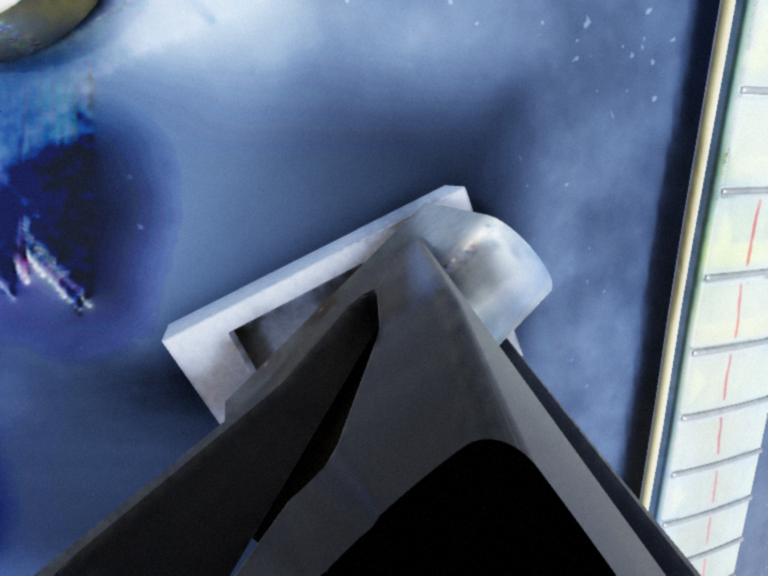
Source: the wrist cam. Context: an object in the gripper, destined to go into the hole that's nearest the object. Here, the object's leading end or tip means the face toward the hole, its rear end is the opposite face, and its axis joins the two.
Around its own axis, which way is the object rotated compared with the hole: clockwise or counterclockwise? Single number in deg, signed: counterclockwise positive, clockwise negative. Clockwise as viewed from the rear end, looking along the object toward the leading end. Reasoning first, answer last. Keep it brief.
Across its leading end, its midline runs from (256, 426) to (449, 233)
Matched to the hole, that would run from (228, 396) to (468, 266)
So it's rolled about 18° counterclockwise
So: 18
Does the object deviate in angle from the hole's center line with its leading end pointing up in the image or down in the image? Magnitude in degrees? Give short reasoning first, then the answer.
Leading end at (354, 328)
10 mm back along its center line: (365, 344)
If it were straight, that would be at (365, 344)
The difference has a component of 0.7 px down in the image
At about 4.4 px/mm, that's 0.7 / 4.4 = 0.2 mm
Its rear end leans asin(0.2 / 10) = 1° that way, so its leading end points up in the image
So: 1° up
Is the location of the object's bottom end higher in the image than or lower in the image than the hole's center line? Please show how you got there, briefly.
Leading end at (354, 328), hole at (346, 309)
Gap along the axis ≈ 26.4 mm
Pushed straight in, it lands at (331, 298)
Its miss has a component of 12.9 px up in the image
Scale that way ≈ 3.29 px/mm
Offset = 12.9 / 3.29 = 3.9 mm
So: higher
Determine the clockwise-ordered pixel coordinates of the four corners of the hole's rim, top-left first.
(225, 334), (428, 228), (451, 288), (262, 393)
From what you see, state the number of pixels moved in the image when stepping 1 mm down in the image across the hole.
3.3
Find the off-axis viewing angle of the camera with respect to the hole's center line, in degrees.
22
